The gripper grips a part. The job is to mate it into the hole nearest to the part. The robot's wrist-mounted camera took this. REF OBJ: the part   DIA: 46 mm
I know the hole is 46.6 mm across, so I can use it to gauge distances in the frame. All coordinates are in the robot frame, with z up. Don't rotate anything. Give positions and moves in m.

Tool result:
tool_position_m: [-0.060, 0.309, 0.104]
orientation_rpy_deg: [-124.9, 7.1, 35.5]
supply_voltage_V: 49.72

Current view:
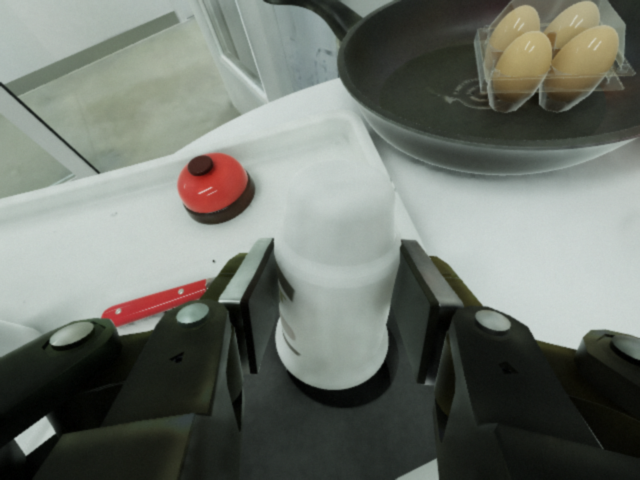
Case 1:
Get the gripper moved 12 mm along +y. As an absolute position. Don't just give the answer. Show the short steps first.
Now at [-0.060, 0.309, 0.104]
Move by [0.000, 0.012, 0.000]
x: -0.060 + 0.000 = -0.060
y: 0.309 + 0.012 = 0.321
z: 0.104 + 0.000 = 0.104
Final answer: [-0.060, 0.321, 0.104]
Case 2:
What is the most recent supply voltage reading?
49.72 V
